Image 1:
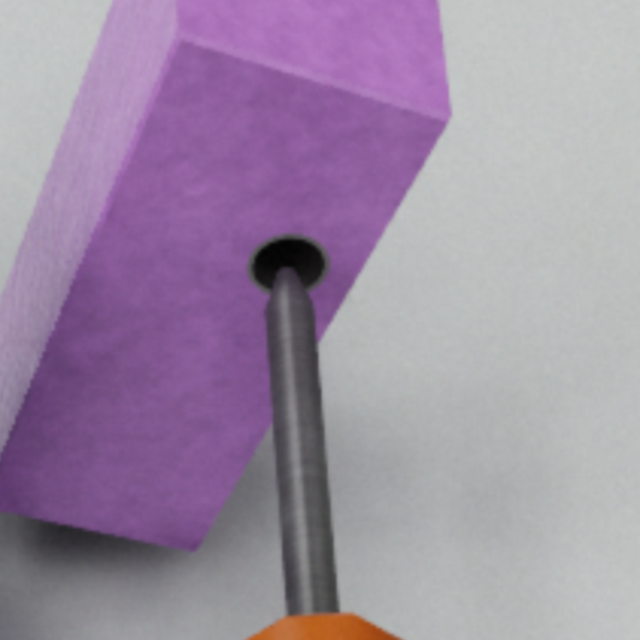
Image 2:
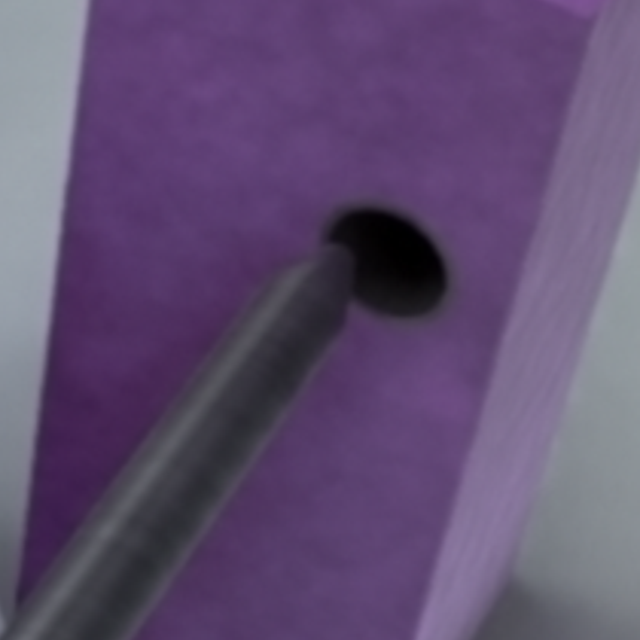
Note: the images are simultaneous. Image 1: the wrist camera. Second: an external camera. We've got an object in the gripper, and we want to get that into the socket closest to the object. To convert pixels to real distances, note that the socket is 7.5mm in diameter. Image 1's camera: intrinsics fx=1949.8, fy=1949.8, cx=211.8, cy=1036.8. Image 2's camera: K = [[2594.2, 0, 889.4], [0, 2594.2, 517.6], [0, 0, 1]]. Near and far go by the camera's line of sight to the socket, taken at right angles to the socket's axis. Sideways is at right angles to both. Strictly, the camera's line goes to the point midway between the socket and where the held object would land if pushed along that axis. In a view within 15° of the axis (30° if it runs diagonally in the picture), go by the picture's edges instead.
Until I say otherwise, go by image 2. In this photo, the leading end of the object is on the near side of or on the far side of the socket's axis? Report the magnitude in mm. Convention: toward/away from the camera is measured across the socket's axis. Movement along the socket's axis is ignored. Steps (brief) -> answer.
Image 2: leading end at (342, 253), socket at (387, 263)
Image 1: leading end at (286, 271), socket at (288, 266)
Let g be the gap along the axis, d the offset away from image 2's camera, and s the offset to the right in image 2
s ≈ -2.3 mm
In image 2 it looks 1.1 mm out along the axis: 0.69 g + 0.72 d + 0.01 s = 1.1
In image 1 it looks -0.2 mm across the axis (right is positive): -0.71 d + 0.71 s = -0.2
Solving: g = 3.7 mm, d = -2.0 mm
So: 2.0 mm to the near side

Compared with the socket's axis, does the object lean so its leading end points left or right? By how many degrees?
3° left
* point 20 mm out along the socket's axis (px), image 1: (299, 418)
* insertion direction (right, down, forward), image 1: [-0.04, -0.92, 0.40]
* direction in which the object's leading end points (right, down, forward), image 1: [-0.05, -0.94, 0.35]
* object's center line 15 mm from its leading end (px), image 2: (220, 422)
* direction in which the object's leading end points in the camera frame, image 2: [0.27, -0.66, 0.70]
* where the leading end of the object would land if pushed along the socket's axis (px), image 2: (370, 219)
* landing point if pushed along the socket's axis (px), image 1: (284, 243)

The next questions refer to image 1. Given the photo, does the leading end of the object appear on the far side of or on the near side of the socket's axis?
near side

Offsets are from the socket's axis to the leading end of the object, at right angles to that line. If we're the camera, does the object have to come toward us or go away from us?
away from us
